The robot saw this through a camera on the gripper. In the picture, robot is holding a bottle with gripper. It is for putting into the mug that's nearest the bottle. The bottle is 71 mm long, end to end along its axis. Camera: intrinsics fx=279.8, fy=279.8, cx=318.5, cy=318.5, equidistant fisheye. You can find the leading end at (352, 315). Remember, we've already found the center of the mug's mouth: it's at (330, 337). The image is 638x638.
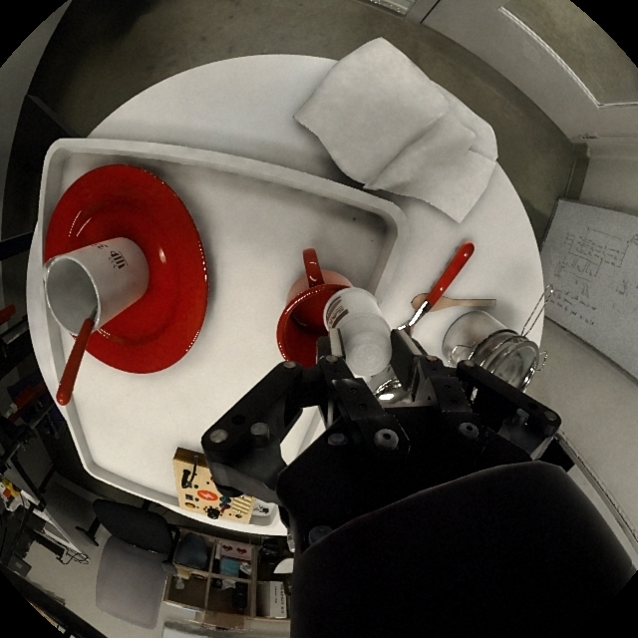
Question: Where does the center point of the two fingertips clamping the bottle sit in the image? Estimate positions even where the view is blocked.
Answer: (364, 343)

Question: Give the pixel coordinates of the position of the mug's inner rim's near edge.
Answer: (316, 293)

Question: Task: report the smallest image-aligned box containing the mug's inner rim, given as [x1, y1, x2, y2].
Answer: [282, 291, 377, 375]

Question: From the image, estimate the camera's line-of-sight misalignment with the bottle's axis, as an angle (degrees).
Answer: 21.6

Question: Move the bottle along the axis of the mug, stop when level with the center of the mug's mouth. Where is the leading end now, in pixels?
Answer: (350, 311)

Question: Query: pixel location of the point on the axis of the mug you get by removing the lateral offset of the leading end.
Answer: (331, 342)

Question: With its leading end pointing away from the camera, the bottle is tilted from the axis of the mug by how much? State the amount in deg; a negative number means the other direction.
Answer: 3.5

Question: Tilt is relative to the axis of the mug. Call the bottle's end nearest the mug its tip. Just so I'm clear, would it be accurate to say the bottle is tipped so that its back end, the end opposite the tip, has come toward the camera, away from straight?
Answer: Yes

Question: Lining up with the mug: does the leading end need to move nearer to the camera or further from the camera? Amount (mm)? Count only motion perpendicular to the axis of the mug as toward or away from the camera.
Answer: 18 mm further

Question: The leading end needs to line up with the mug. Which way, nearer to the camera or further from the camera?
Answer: further

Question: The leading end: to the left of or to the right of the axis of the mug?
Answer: right

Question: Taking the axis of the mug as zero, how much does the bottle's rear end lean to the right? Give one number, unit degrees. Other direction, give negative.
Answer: -1.0

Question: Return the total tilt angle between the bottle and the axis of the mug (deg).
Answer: 3.6
